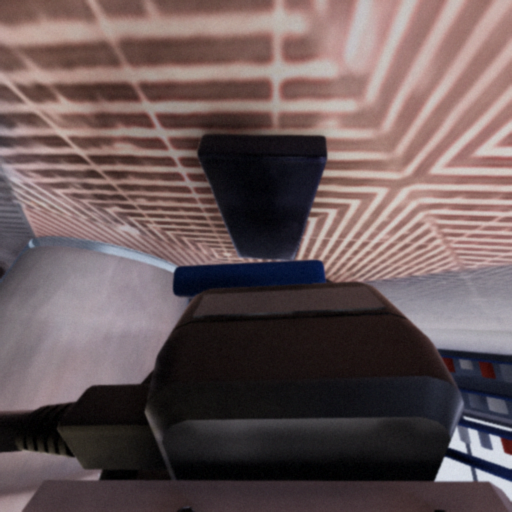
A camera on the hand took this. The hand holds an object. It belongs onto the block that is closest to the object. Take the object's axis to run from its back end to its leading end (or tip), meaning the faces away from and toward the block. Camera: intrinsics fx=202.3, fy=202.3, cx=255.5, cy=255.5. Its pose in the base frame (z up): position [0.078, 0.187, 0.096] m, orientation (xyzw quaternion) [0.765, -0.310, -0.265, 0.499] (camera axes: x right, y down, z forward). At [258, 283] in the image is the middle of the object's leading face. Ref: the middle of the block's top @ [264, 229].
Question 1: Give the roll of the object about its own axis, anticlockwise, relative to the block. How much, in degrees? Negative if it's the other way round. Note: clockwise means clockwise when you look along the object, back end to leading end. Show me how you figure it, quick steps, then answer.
Across its leading end, its midline runs from [219, 285] to [297, 282]
Matched to the block, that would run from [219, 285] to [297, 282]
So it's rolled about 0°
So: 0
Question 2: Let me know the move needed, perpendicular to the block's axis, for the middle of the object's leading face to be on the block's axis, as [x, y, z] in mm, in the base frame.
[-2.7, -3.5, 0.0]
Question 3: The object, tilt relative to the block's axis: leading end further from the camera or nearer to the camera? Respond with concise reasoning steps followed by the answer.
If it were straight, the object would be seen about 77° from end-on
It's seen about 83° from end-on
Its back end leans 83 - 77 = 6° further from the camera, so its leading end points nearer to the camera
So: nearer
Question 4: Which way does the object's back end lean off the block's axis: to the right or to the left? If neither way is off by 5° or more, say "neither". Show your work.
Leading end at [258, 283]
10 mm back along its center line: [258, 298]
If it were straight, that would be at [256, 298]
The difference has a component of 1.9 px to the right
At about 1.45 px/mm, that's 1.9 / 1.45 = 1.3 mm
Its back end leans asin(1.3 / 10) = 7° that way, so its leading end points to the left
So: right
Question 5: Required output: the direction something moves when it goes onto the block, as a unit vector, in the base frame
[0.00, 0.00, -1.00]
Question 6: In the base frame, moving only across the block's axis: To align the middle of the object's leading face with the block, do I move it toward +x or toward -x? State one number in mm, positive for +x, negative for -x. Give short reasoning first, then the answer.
Move to the right ≈ 0.8 mm, along [0.66, -0.75, 0.00]
Move further from the camera ≈ 4.4 mm, along [-0.75, -0.66, 0.00]
x: 0.8 × 0.66 + 4.4 × -0.75 = -2.8 mm
So: -2.8
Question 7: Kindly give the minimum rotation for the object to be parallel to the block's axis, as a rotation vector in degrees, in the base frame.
[-10, 0, 0]
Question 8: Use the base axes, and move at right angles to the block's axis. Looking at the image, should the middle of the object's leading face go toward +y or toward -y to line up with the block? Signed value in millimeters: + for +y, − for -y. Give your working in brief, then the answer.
Move to the right ≈ 0.8 mm, along [0.66, -0.75, 0.00]
Move further from the camera ≈ 4.4 mm, along [-0.75, -0.66, 0.00]
y: 0.8 × -0.75 + 4.4 × -0.66 = -3.5 mm
So: -3.5
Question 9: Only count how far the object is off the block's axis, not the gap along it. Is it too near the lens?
Yes
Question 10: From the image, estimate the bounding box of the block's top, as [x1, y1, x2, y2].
[194, 154, 329, 262]
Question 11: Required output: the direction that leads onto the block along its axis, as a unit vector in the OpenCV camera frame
[0.10, -0.93, 0.36]
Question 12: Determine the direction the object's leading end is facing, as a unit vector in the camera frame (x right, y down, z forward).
[-0.04, -0.97, 0.25]
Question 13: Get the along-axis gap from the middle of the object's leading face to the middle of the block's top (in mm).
46.3 mm
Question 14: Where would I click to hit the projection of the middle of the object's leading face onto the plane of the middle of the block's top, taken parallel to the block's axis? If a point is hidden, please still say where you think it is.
[263, 226]
